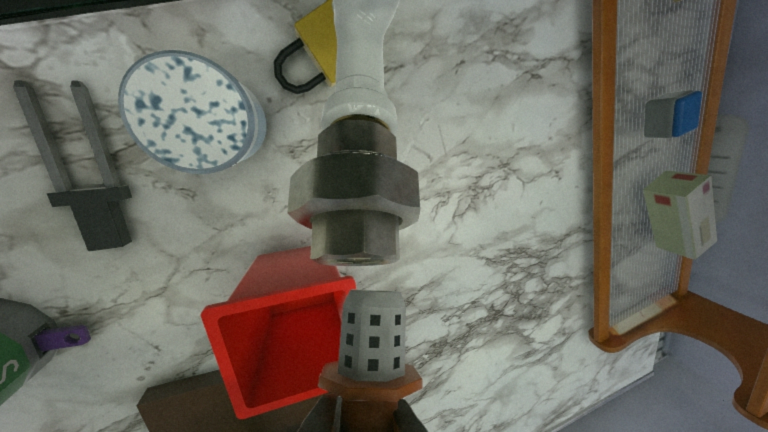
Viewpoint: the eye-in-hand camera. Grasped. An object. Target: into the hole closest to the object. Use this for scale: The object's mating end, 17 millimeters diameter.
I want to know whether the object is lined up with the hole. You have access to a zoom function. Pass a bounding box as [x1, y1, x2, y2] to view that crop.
[200, 152, 480, 432]
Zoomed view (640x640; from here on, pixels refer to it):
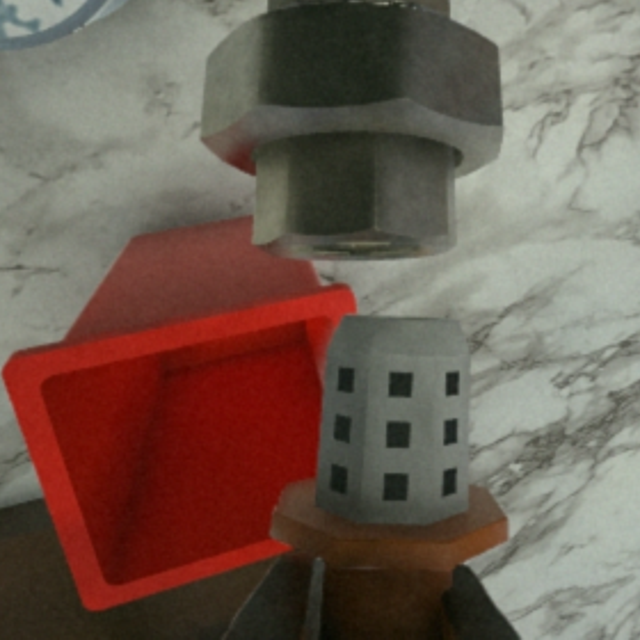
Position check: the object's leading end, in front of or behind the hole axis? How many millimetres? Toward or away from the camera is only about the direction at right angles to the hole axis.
Can't tell exactly from this view: somewhere between 7.0 mm in front and 5.0 mm behind. I'd look again from closer, or from another side.
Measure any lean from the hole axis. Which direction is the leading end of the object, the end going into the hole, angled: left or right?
right
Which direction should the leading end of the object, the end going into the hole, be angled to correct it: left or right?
left
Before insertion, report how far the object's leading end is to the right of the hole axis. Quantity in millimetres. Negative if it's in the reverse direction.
5.4
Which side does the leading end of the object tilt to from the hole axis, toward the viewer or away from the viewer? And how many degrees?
1° toward
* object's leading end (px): [399, 316]
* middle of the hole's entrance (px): [358, 252]
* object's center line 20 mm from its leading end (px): [390, 494]
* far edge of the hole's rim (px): [360, 259]
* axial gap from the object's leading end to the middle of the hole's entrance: 8.5 mm
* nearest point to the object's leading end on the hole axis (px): [357, 317]
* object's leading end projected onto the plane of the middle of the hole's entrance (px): [399, 248]
